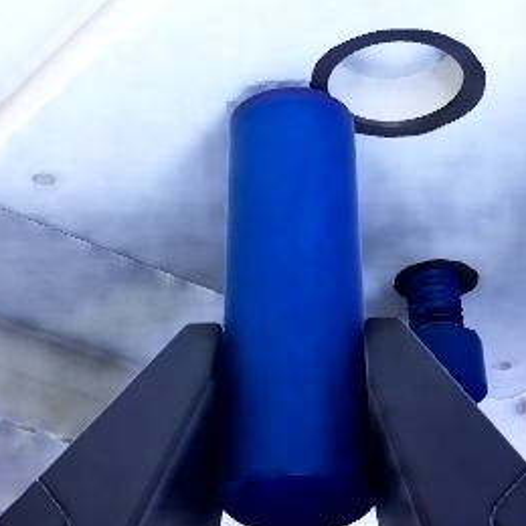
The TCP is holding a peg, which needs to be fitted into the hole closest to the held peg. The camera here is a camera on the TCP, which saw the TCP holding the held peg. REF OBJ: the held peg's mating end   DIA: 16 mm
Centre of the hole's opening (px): (395, 85)
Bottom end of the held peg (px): (291, 124)
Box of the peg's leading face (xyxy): [228, 83, 354, 161]
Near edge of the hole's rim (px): (395, 41)
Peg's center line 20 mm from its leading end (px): (294, 259)
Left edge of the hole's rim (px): (326, 89)
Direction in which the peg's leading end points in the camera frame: [0.01, -0.75, 0.66]
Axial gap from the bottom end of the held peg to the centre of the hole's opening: 2.5 mm
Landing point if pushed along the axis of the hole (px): (290, 108)
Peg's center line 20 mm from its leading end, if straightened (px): (294, 261)
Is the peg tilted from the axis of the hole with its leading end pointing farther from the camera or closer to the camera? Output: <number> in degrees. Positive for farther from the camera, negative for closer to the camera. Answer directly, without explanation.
1
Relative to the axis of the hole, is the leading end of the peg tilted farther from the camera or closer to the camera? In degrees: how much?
1° farther
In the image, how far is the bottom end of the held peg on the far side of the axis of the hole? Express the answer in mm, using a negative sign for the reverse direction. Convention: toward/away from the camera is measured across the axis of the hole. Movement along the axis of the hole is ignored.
3.7
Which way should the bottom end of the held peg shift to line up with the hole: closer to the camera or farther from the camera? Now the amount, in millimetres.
3.7 mm closer
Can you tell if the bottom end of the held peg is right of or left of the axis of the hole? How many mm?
13.4 mm left
